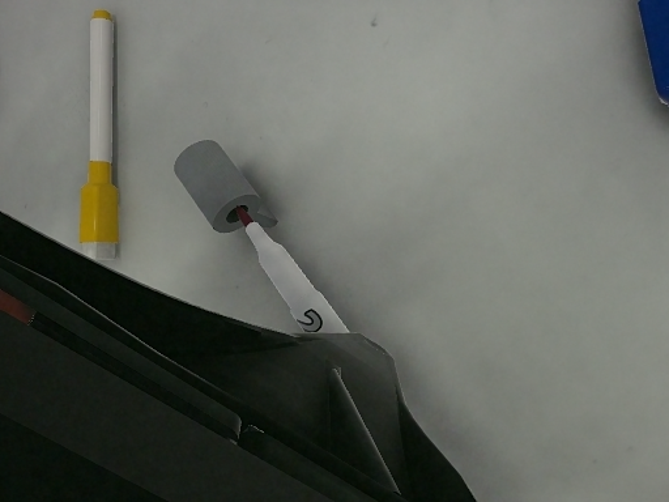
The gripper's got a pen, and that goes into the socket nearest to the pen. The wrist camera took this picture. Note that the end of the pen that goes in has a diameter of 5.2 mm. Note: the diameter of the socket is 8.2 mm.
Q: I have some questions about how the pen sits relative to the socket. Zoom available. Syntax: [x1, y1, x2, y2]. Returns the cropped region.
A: [170, 140, 310, 280]
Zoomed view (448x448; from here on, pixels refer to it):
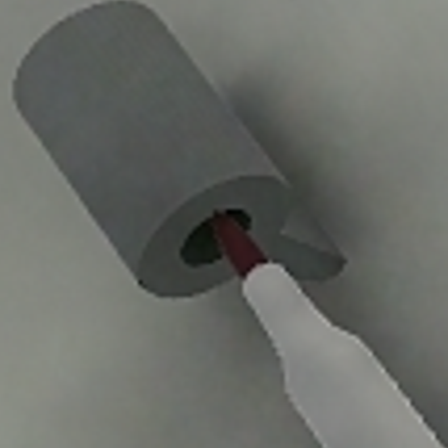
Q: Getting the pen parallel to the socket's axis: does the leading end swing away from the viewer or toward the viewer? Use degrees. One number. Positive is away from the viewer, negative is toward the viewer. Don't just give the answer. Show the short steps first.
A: If it were straight, the pen would be seen about 59° from end-on
It's seen about 58° from end-on
Its back end leans 59 - 58 = 1° toward the viewer, so its leading end points away from the viewer
So: -1
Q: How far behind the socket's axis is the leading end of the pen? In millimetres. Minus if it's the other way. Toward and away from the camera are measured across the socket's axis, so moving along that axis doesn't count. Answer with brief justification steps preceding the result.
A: Leading end at x=213, y=211, socket at x=215, y=238
Gap along the axis ≈ 0.5 mm
Pushed straight in, it lands at x=211, y=208
Its miss has a component of 26.9 px toward the viewer
Scale that way ≈ 5.21 px/mm
Offset = 26.9 / 5.21 = 5.2 mm
So: -5.2
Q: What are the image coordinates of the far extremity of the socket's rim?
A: x=228, y=254
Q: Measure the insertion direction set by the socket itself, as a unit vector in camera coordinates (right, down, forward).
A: [-0.57, -0.72, 0.39]
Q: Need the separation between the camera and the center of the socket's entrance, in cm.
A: 20.3 cm
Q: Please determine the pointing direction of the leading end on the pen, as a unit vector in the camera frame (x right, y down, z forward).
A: [-0.56, -0.73, 0.39]
